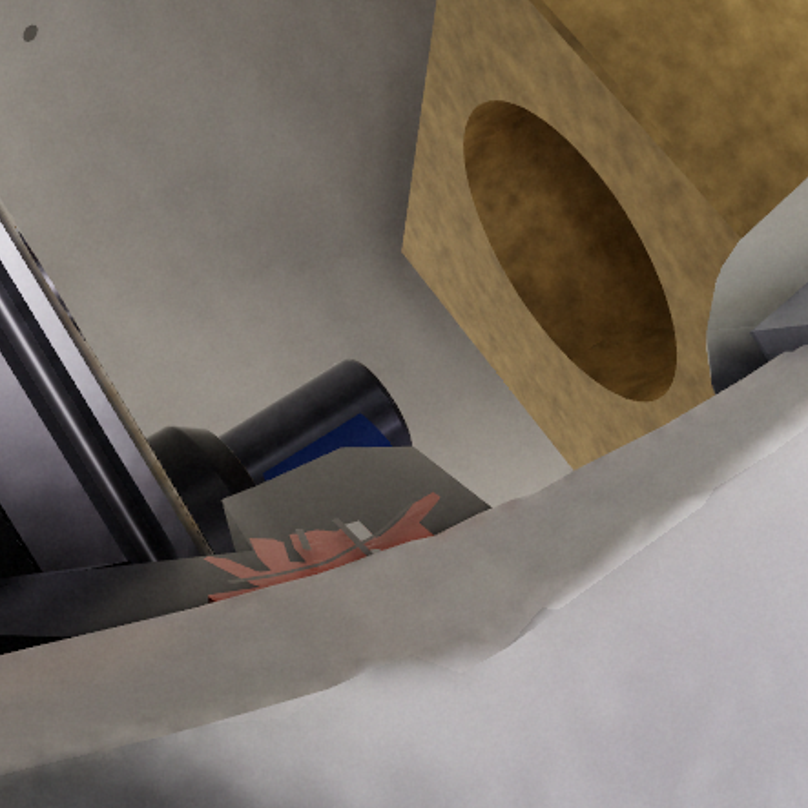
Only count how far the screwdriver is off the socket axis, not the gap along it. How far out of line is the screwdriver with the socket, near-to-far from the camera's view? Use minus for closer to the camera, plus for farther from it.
+1 mm

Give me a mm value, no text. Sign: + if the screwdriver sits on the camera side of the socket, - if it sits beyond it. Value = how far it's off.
-1

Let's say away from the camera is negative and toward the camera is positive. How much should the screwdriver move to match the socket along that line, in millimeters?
+1 mm

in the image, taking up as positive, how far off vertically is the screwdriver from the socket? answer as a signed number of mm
-3 mm

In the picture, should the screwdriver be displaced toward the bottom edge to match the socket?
No
